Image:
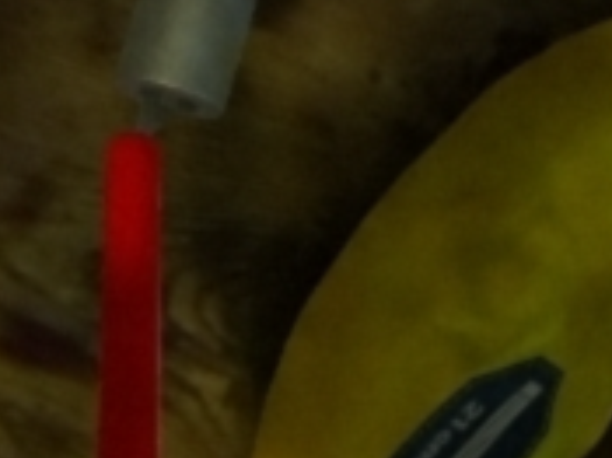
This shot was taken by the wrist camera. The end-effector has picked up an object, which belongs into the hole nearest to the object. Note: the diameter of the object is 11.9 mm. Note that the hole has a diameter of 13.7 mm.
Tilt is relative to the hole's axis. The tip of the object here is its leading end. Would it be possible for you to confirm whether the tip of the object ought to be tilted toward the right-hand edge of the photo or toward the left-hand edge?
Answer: It ought to be tilted toward the right-hand edge.
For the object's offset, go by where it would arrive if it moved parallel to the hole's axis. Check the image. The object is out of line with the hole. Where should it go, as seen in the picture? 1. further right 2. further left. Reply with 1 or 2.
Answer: 1
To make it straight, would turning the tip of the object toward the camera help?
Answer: Yes
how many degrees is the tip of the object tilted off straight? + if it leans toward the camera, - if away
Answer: -18°
